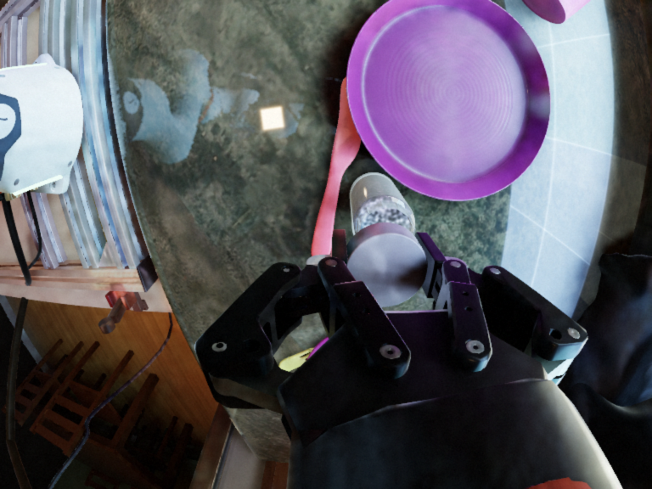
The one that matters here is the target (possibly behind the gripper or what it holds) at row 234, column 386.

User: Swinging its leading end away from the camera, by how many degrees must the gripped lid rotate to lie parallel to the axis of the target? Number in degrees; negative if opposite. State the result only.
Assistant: 0

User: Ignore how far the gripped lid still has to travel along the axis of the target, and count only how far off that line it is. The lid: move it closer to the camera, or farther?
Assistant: Closer

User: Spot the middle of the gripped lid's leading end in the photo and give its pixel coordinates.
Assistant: [382, 259]

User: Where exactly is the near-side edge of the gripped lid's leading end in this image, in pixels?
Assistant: [371, 224]

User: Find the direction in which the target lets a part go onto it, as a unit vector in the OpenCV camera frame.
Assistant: [0.05, -0.43, 0.90]

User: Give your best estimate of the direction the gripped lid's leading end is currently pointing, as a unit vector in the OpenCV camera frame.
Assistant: [0.02, -0.41, 0.91]

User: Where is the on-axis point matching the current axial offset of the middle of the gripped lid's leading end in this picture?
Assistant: [393, 253]

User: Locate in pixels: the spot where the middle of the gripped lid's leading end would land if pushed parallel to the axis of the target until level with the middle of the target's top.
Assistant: [377, 239]

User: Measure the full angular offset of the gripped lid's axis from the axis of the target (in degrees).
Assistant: 2
